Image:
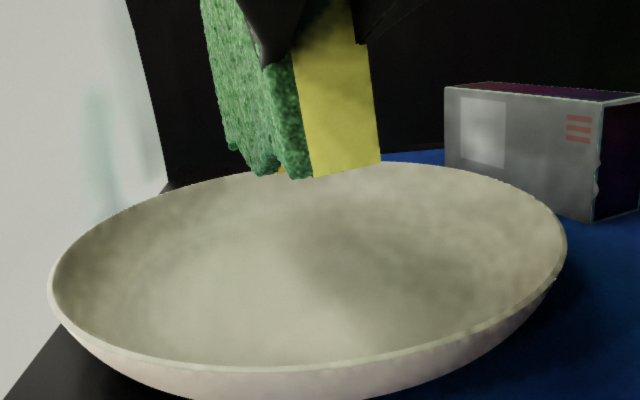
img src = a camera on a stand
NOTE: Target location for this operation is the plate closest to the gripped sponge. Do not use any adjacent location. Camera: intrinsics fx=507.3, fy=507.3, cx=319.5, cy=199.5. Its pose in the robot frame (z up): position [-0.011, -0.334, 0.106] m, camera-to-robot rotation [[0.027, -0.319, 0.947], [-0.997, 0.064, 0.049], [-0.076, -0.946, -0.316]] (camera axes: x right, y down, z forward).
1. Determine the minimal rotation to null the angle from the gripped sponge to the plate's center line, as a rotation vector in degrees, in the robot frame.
[6, -4, 0]

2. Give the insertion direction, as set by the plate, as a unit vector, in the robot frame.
[0.00, 0.00, -1.00]

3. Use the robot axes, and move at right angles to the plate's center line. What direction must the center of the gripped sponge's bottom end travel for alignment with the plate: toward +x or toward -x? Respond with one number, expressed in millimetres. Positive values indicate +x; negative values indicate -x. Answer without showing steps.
9.6

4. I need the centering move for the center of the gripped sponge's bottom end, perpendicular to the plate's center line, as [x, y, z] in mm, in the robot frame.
[9.6, -2.8, 0.0]

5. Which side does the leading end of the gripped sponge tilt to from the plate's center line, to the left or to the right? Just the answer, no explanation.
right

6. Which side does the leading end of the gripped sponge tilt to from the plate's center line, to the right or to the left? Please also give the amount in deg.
right, 5°

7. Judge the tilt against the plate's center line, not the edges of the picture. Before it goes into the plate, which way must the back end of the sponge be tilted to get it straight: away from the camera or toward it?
The back end must be tilted 4° toward the camera.

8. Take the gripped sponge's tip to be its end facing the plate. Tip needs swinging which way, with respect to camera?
Away from the camera.

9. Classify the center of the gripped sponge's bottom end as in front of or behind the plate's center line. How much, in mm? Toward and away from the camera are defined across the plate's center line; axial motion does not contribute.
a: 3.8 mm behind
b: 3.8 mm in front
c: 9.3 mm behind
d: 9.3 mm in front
d

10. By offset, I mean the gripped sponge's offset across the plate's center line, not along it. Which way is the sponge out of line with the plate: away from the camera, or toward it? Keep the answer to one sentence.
It is out of line toward the camera.

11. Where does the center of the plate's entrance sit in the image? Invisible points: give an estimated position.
(305, 222)

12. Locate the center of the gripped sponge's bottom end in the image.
(291, 169)

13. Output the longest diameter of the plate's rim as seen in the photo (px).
505 px

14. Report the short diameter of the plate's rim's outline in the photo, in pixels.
199 px

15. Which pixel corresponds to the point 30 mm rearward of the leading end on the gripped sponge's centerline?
(277, 92)

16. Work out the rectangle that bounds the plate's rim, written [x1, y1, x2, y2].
[54, 163, 558, 365]

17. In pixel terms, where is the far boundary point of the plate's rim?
(299, 165)

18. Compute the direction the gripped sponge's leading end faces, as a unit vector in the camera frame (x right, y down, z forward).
[0.17, 0.95, 0.25]

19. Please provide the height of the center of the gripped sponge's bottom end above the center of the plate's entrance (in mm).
25.9 mm

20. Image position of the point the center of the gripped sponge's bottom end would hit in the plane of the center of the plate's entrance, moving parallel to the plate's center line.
(297, 231)

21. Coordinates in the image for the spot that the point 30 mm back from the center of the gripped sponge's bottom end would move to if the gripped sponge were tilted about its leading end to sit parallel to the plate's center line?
(284, 91)

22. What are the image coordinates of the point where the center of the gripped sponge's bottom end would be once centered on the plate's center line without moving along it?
(300, 163)
